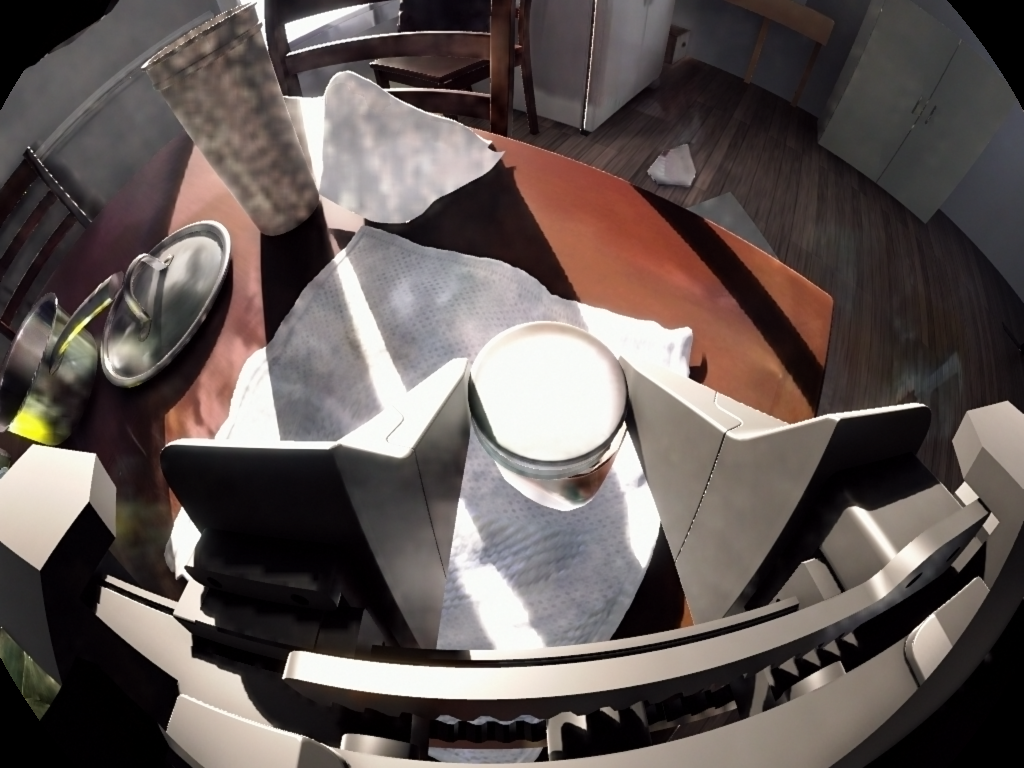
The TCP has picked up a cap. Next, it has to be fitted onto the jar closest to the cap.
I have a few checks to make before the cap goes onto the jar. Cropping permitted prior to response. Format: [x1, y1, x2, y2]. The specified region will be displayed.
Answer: [400, 320, 670, 590]
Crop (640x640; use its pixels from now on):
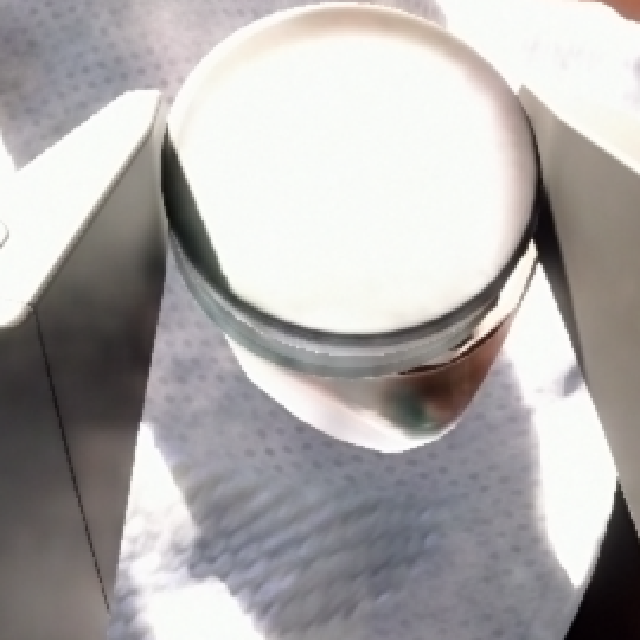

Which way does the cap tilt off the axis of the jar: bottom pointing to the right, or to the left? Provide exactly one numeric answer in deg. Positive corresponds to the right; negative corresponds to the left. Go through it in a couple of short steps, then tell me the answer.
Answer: Bottom at (345,206)
10 mm back along its center line: (352,168)
If it were straight, that would be at (350,175)
The difference has a component of 0.6 px to the right
At about 9.2 px/mm, that's 0.6 / 9.2 = 0.1 mm
Its top leans asin(0.1 / 10) = 1° that way, so its bottom points to the left
=> -1

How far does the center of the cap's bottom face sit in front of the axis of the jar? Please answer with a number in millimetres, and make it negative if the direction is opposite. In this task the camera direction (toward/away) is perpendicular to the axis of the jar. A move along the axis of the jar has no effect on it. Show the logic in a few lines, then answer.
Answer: Bottom at (345,206), jar at (403,218)
Gap along the axis ≈ 8.3 mm
Pushed straight on, it lands at (341,228)
Its miss has a component of 25.0 px toward the viewer
Scale that way ≈ 7.44 px/mm
Offset = 25.0 / 7.44 = 3.4 mm
=> 3.4

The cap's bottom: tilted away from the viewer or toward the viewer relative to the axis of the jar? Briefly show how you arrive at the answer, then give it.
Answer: Bottom at (345,206)
10 mm back along its center line: (352,168)
If it were straight, that would be at (350,175)
The difference has a component of 7.2 px away from the viewer
At about 8.53 px/mm, that's 7.2 / 8.53 = 0.8 mm
Its top leans asin(0.8 / 10) = 5° that way, so its bottom points toward the viewer
=> toward
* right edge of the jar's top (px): (538,252)
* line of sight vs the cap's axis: 25 deg
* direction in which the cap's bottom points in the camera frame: [-0.01, 0.47, 0.88]
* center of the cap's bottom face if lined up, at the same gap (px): (411,195)
